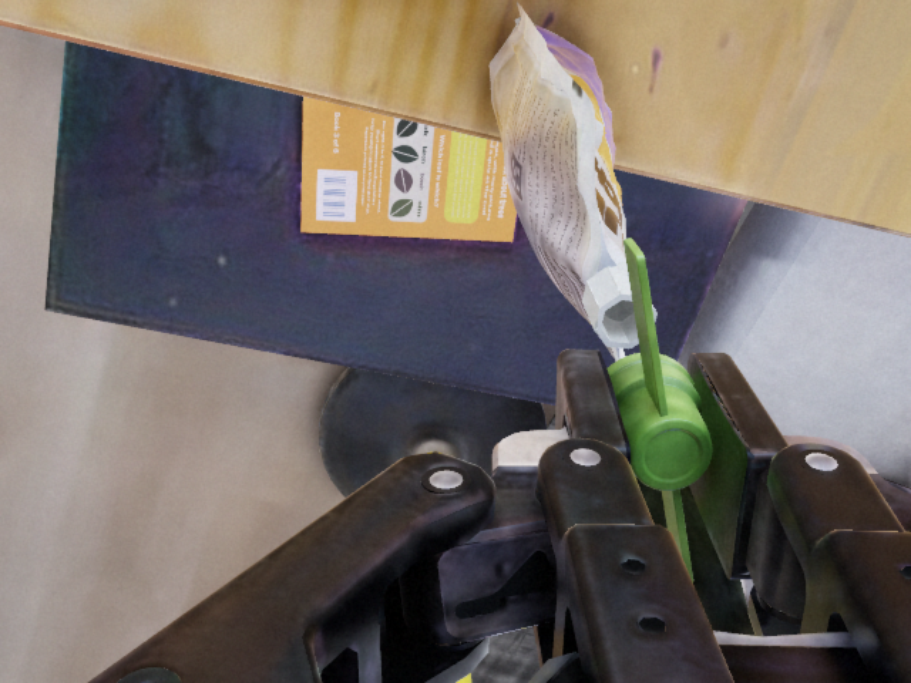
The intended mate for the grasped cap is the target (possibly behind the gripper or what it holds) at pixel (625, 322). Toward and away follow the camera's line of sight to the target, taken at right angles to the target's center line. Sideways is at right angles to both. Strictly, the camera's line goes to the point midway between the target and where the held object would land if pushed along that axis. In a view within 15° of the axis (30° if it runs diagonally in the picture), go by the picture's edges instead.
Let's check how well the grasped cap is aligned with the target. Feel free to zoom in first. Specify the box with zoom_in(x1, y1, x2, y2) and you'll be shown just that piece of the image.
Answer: zoom_in(470, 280, 740, 550)
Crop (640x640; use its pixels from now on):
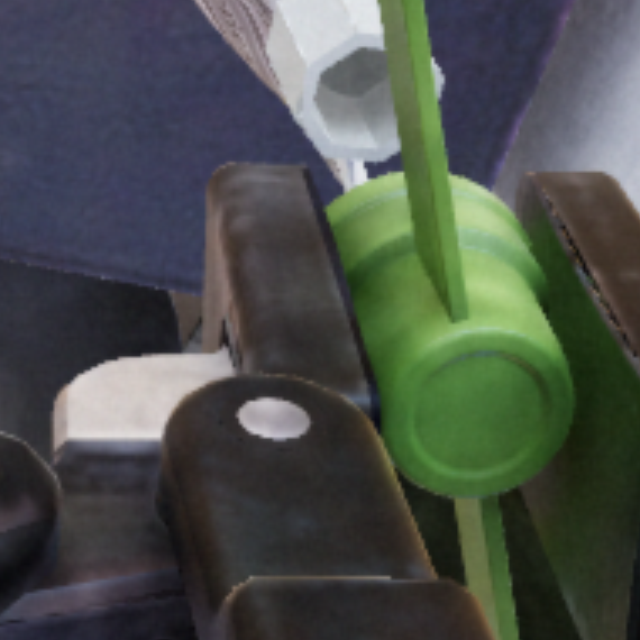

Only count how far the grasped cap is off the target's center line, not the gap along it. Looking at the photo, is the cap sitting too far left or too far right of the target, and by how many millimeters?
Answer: Too far left, 3.2 mm

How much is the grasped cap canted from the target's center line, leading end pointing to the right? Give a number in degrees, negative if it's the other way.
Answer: -2.9

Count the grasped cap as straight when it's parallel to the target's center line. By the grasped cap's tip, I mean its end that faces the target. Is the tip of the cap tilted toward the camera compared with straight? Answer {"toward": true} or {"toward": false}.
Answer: {"toward": false}

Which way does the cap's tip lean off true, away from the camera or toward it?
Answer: Away
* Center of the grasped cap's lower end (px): (406,282)
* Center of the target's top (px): (368,98)
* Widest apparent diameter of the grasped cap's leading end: 252 px
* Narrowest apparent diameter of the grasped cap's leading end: 216 px
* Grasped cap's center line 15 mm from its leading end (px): (462,381)
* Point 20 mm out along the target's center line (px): (430,227)
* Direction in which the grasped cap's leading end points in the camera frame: [-0.07, -0.39, 0.92]

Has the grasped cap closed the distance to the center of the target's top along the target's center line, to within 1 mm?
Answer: No
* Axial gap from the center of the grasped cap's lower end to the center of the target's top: 25.2 mm
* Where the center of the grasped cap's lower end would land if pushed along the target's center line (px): (331,114)
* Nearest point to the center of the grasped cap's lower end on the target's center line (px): (448,265)
